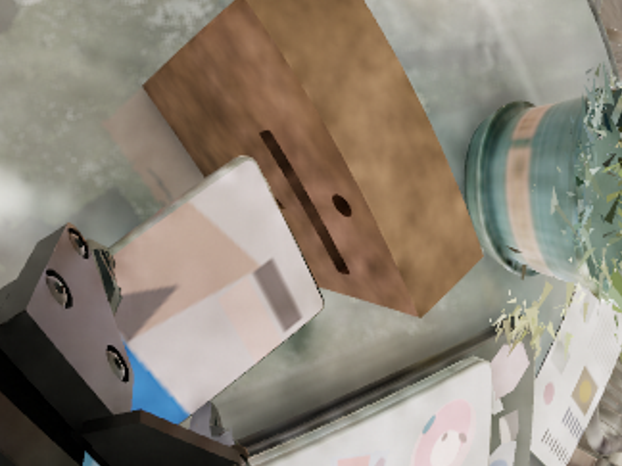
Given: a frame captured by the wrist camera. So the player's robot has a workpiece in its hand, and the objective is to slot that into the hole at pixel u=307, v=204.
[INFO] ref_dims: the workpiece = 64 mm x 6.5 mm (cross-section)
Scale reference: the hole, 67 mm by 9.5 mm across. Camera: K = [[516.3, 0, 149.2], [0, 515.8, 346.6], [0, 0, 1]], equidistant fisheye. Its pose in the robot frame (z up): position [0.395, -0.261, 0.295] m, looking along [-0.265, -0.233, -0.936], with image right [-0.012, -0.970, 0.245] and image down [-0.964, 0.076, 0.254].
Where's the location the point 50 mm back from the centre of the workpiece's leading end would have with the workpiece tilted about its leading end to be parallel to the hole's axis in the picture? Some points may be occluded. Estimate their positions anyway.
(173, 322)
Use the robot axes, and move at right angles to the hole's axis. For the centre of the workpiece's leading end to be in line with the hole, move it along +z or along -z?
-z
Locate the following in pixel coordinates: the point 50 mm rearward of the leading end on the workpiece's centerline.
(173, 322)
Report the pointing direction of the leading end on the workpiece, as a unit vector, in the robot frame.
[0.56, -0.83, 0.00]
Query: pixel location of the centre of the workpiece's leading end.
(289, 233)
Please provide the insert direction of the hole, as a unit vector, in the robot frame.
[0.57, -0.82, 0.00]
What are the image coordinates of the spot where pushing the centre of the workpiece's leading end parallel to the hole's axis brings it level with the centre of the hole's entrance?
(335, 198)
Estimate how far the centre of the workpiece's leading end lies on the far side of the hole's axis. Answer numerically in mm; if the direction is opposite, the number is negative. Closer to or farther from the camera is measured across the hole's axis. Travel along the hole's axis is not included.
-21.6
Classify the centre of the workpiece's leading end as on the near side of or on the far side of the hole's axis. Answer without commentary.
Near side
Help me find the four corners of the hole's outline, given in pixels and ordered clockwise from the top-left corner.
(258, 132), (269, 129), (351, 275), (338, 272)
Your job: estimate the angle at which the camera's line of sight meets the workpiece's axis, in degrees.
67.4°
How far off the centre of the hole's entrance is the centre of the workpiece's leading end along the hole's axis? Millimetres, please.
22.4 mm
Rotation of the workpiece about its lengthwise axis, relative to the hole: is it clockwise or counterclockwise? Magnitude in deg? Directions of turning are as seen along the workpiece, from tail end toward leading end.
Clockwise, 7.6°
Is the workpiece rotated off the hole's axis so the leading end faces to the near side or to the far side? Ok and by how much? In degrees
Far side, 0.3°
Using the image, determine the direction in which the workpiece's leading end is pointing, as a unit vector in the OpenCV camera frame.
[0.79, -0.61, 0.05]
